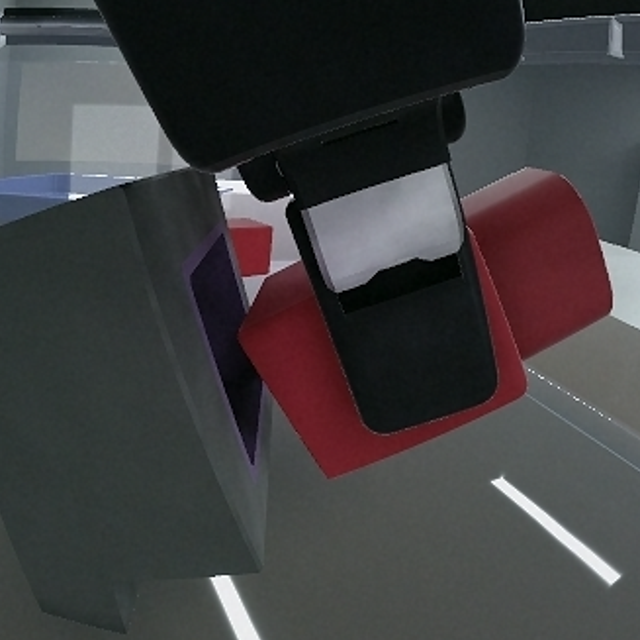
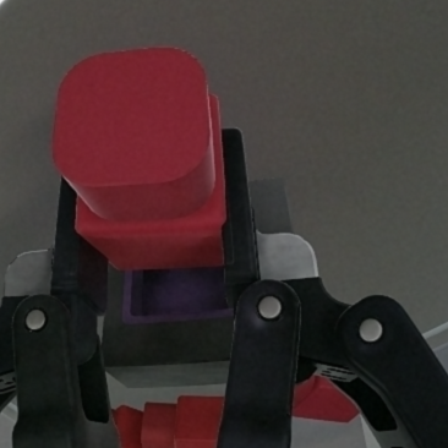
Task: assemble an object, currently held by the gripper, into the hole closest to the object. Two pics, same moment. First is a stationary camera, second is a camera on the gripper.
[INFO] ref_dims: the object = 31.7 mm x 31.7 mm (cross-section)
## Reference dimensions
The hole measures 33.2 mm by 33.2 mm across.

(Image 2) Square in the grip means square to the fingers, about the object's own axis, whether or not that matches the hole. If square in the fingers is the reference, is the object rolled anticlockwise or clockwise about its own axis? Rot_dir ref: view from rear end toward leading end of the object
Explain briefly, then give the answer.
Across its leading end, its midline runs from [116, 217] to [226, 211]
Square in the fingers, that would run from [116, 219] to [226, 209]
So it's rolled about 2° clockwise
Answer: clockwise
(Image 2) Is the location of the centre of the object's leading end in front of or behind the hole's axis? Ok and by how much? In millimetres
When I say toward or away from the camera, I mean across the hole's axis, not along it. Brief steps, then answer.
Image 2: leading end at [170, 214], hole at [188, 259]
Image 1: leading end at [294, 371], hole at [235, 338]
Let g be the gap along the axis, d the offset away from image 2's camera, and s the offset to the right in image 2
s ≈ 0.0 mm
In image 2 it looks 13.7 mm out along the axis: 0.5 g + 0.86 d = 13.7
In image 1 it looks 9.6 mm out along the axis: 0.98 g + 0.13 d - 0.16 s = 9.6
Solving: g = 8.3 mm, d = 11.1 mm
Answer: 11.1 mm behind
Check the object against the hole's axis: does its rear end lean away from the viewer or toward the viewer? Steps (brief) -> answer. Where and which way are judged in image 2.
If it were straight, the object would be seen about 36° from end-on
It's seen about 20° from end-on
Its rear end leans 36 - 20 = 16° toward the viewer, so its leading end points away from the viewer
Answer: toward
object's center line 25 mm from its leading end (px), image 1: [414, 315]
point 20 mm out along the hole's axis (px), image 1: [345, 314]
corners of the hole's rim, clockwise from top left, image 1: [223, 231], [263, 374], [253, 470], [188, 277]
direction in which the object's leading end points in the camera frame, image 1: [-0.88, 0.44, 0.21]
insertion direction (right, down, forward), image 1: [-0.97, 0.22, 0.06]
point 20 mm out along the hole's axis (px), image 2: [173, 222]
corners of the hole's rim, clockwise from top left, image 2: [135, 218], [240, 204], [250, 306], [129, 316]
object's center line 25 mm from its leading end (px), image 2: [157, 181]
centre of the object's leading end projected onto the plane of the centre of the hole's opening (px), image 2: [176, 229]
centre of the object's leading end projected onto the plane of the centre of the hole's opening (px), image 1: [252, 379]
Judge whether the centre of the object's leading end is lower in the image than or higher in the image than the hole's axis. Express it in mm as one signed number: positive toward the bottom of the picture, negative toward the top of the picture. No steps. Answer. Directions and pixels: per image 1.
8.1
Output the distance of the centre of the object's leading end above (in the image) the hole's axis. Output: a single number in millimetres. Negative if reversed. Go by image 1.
-8.1
